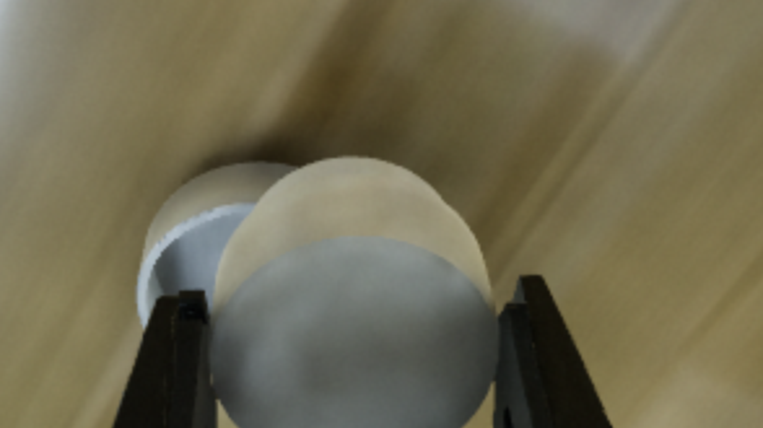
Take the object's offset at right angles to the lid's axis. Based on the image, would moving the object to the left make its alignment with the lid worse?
No
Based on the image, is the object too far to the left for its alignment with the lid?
No
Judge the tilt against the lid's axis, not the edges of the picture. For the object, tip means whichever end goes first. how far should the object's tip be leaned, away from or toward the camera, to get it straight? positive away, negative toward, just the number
-6°
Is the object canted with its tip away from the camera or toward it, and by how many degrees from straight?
Tip away from the camera, 6°
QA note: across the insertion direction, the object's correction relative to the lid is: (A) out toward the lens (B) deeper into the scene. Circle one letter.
B
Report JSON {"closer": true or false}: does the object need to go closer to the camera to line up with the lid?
{"closer": false}
